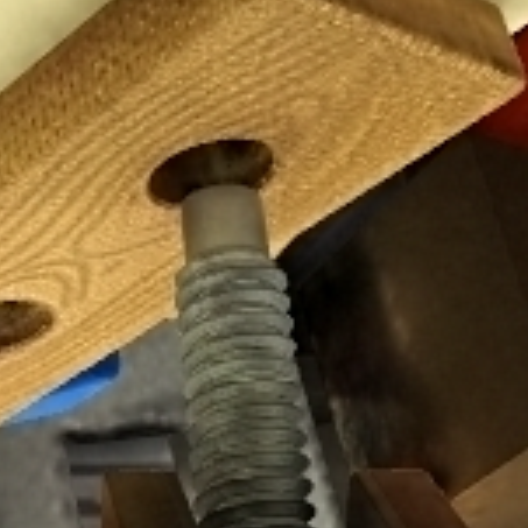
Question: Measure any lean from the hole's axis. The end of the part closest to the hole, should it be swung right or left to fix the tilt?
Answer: It should be swung left.
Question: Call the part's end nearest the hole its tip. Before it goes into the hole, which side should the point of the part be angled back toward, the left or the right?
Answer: It should be angled back toward the left.
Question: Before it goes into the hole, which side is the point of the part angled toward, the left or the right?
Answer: It's angled toward the right.
